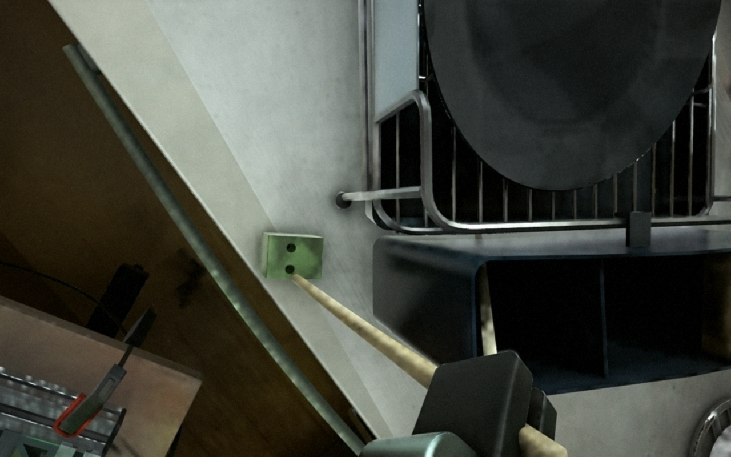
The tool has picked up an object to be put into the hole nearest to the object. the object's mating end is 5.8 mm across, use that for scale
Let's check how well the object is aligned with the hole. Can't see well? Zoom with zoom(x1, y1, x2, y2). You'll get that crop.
zoom(240, 220, 340, 320)
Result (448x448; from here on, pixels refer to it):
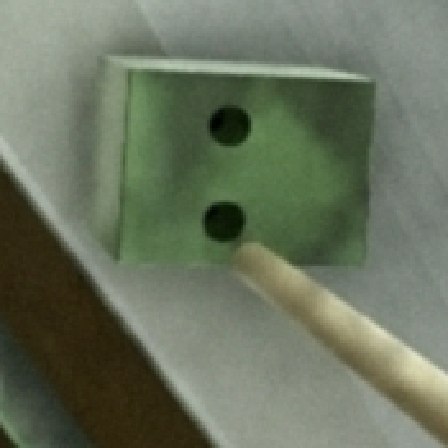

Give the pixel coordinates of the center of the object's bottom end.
(249,260)

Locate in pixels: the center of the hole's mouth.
(224,221)

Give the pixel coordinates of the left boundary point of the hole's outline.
(203,222)

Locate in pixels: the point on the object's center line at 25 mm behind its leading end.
(283,284)

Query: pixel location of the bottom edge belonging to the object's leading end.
(249,279)

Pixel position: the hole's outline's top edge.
(224,200)

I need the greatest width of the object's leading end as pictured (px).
39

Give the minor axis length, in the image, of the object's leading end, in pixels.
36

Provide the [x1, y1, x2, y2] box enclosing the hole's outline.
[203, 201, 245, 242]

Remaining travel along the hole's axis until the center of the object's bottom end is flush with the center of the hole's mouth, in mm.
Can't tell exactly from nearly end-on: probably 8 to 42 mm. A look from the side would help.

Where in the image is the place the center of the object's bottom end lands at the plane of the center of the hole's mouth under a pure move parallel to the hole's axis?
(230,245)

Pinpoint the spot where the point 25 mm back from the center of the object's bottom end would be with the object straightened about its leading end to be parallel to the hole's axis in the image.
(281,285)

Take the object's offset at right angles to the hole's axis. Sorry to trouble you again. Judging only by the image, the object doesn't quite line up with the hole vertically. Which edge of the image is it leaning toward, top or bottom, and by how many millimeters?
Bottom, 4 mm

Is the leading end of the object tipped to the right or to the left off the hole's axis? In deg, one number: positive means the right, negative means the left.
-1

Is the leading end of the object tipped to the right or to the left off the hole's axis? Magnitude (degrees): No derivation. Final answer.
1 degree left
